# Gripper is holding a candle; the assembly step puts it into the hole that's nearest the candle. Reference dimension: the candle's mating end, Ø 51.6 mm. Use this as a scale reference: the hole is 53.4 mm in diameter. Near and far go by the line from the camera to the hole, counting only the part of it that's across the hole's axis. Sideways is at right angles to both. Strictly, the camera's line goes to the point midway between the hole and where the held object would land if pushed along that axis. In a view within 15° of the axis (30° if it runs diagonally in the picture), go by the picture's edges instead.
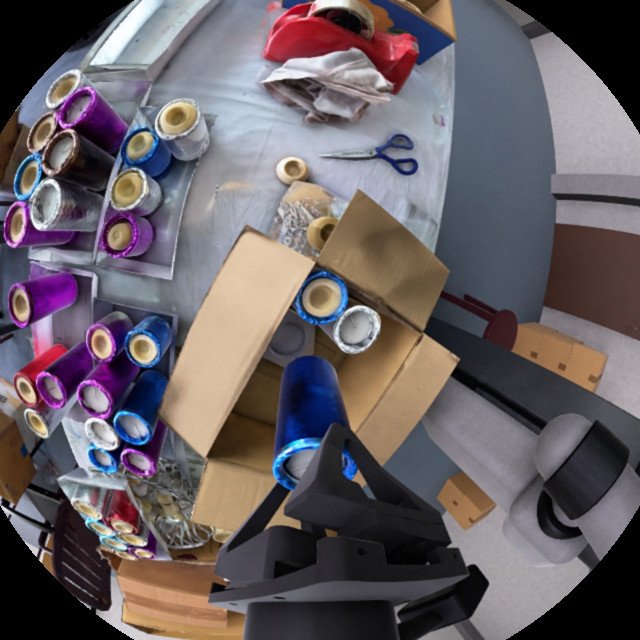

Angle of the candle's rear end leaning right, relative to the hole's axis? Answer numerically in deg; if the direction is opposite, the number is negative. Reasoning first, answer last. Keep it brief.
Leading end at (309, 379)
50 mm back along its center line: (311, 412)
If it were straight, that would be at (326, 409)
The difference has a component of 14.3 px left
At about 1.3 px/mm, that's 14.3 / 1.3 = 11.0 mm
Its rear end leans asin(11.0 / 50) = 13° that way, so its leading end points right
Final answer: -13
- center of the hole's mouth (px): (288, 340)
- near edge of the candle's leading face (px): (297, 356)
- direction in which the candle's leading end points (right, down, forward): [-0.07, -0.32, 0.95]
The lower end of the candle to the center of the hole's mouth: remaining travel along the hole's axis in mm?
Can't tell exactly at this size: about 77 to 112 mm. A closer look would settle it.
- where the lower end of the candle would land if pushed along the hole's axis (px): (288, 339)
